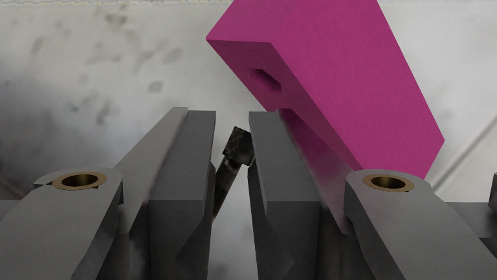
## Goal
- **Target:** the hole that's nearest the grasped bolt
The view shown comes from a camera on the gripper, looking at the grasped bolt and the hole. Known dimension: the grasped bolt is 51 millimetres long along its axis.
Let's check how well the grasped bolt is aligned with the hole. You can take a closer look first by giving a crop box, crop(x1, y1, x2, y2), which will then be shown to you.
crop(160, 40, 360, 240)
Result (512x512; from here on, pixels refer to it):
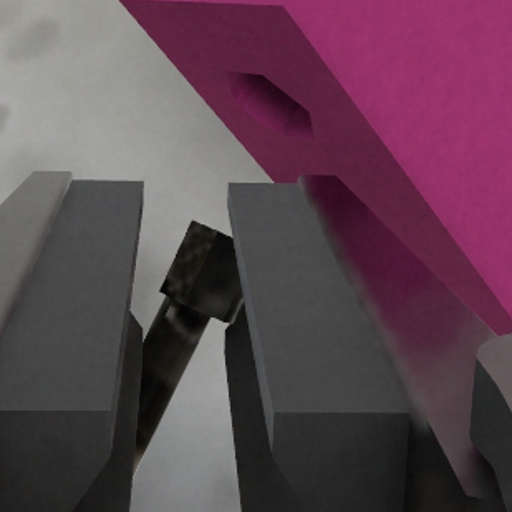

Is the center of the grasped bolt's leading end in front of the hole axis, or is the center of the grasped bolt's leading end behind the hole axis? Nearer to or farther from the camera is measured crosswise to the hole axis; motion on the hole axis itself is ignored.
in front

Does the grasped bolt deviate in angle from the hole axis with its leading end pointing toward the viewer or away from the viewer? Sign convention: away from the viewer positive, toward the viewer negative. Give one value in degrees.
-14

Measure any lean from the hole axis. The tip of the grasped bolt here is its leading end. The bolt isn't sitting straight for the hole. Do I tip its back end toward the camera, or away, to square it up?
Toward

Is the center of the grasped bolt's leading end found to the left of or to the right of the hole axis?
right

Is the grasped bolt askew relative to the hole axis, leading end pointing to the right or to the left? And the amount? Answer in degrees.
left, 9 deg
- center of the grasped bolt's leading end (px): (229, 236)
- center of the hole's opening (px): (270, 106)
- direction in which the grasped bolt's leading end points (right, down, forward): [0.43, -0.90, 0.01]
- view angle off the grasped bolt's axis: 88 deg
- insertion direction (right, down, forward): [0.54, -0.80, 0.26]
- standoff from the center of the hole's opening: 16.3 mm
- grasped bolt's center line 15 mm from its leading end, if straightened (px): (151, 351)
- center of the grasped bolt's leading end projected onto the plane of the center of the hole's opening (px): (309, 119)
